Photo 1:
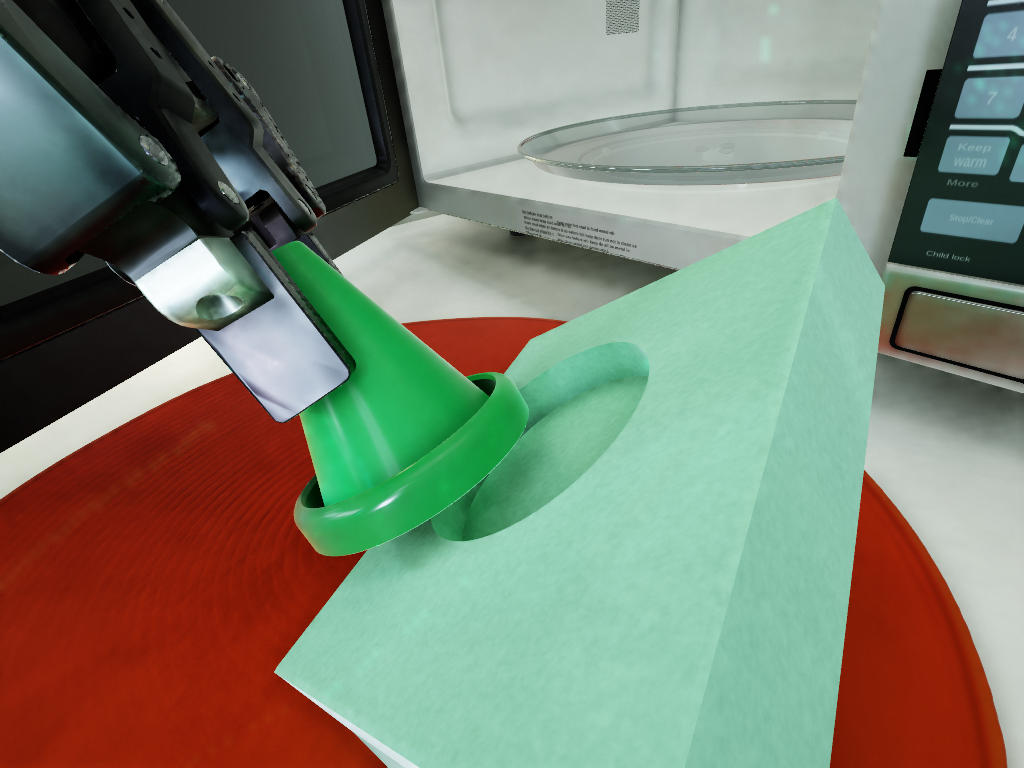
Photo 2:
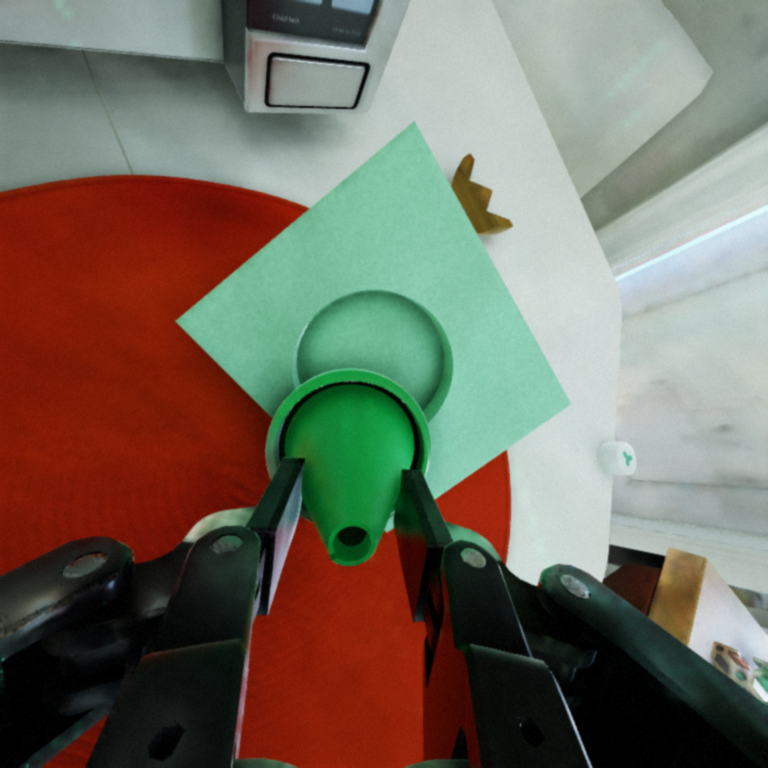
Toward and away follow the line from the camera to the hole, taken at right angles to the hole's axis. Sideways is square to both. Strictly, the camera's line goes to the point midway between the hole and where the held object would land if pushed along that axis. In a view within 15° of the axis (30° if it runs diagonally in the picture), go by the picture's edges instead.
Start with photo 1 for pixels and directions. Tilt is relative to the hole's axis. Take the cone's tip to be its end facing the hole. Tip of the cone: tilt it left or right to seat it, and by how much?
Right by 10°

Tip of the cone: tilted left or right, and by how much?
Left by 10°

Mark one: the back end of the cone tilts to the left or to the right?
right

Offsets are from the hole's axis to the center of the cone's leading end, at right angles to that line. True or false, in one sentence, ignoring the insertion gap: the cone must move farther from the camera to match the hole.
False, it must not move farther from the camera.

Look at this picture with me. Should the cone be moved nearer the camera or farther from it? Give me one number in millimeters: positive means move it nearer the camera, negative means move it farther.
+16 mm

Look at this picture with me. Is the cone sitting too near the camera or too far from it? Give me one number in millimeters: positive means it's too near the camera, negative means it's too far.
-16 mm

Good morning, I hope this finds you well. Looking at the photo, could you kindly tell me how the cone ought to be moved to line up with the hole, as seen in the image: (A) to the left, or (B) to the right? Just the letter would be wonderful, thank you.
B
